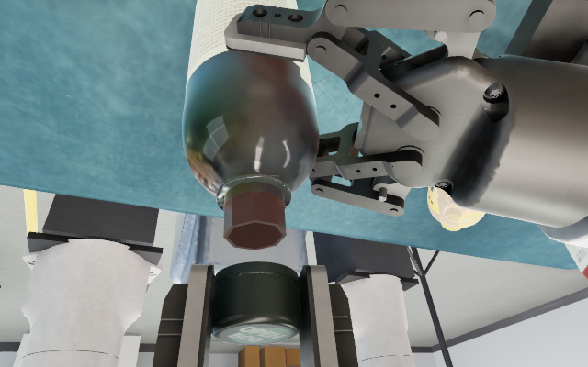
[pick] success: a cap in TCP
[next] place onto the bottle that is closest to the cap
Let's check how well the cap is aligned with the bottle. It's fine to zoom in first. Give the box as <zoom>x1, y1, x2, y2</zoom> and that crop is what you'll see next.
<zoom>130, 160, 320, 350</zoom>
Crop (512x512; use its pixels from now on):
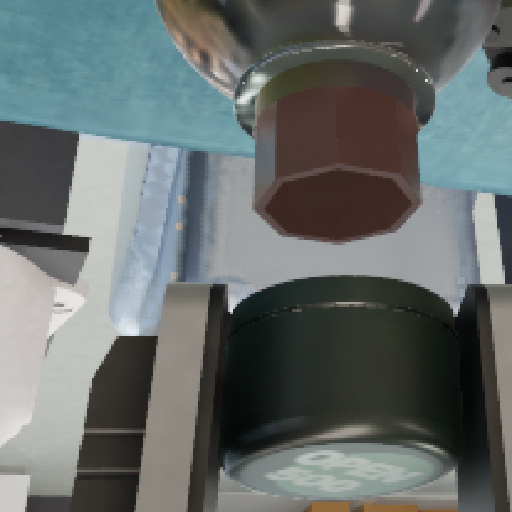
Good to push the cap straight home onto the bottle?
Not yet. Move the cap 0.0053 m away from the viewer. Then push it straight on.
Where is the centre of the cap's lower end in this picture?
(342, 322)
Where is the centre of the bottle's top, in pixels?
(338, 207)
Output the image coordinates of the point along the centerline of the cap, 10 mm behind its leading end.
(342, 398)
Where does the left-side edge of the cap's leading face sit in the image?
(227, 325)
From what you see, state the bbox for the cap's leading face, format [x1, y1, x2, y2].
[227, 273, 455, 362]
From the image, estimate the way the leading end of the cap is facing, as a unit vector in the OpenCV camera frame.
[-0.06, -0.80, 0.60]
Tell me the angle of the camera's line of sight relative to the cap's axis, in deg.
68
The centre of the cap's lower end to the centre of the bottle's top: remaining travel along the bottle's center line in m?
0.0198 m
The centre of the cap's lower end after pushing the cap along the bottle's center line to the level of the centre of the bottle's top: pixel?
(339, 189)
